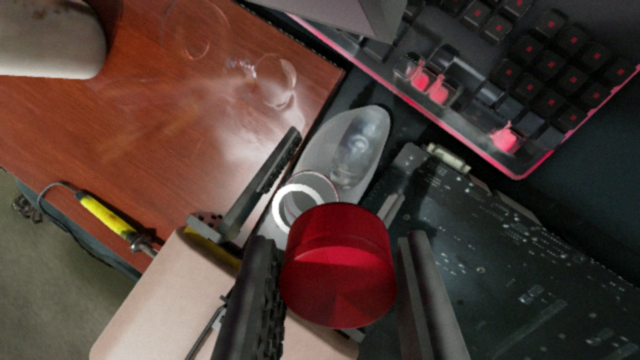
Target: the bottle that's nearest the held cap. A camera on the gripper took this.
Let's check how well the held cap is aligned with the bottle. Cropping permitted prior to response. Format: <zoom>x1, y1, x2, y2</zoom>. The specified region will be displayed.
<zoom>210, 40, 530, 360</zoom>
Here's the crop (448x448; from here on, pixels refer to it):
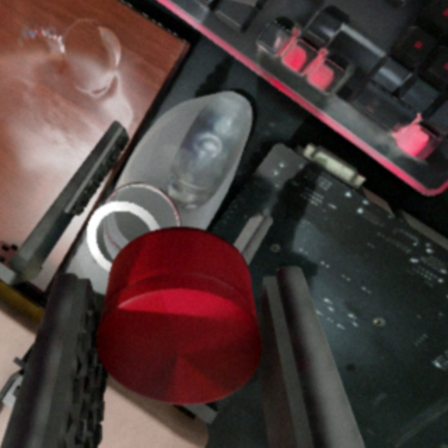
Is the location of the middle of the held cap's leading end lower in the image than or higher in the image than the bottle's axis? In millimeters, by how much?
Higher, 5.2 mm
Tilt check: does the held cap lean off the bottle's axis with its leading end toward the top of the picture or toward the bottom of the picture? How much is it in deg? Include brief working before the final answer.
Leading end at [179, 286]
10 mm back along its center line: [179, 321]
If it were straight, that would be at [168, 309]
The difference has a component of 11.1 px toward the bottom of the picture
At about 4.64 px/mm, that's 11.1 / 4.64 = 2.4 mm
Its tail end leans asin(2.4 / 10) = 14° that way, so its leading end points toward the top of the picture
So: Up, 14°
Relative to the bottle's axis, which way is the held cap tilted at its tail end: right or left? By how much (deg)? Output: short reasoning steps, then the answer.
Leading end at [179, 286]
10 mm back along its center line: [179, 321]
If it were straight, that would be at [168, 309]
The difference has a component of 10.5 px right
At about 5.13 px/mm, that's 10.5 / 5.13 = 2.0 mm
Its tail end leans asin(2.0 / 10) = 12° that way, so its leading end points left
So: Right, 12°
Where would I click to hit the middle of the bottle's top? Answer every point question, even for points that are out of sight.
[124, 240]
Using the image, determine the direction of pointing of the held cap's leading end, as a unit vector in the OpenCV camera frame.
[0.06, -0.49, 0.87]
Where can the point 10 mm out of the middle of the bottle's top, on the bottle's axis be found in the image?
[112, 252]
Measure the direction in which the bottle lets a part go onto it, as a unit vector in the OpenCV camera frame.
[0.27, -0.25, 0.93]
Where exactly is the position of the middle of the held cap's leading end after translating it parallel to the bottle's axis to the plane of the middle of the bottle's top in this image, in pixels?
[205, 232]
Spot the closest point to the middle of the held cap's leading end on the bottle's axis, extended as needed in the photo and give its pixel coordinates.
[73, 292]
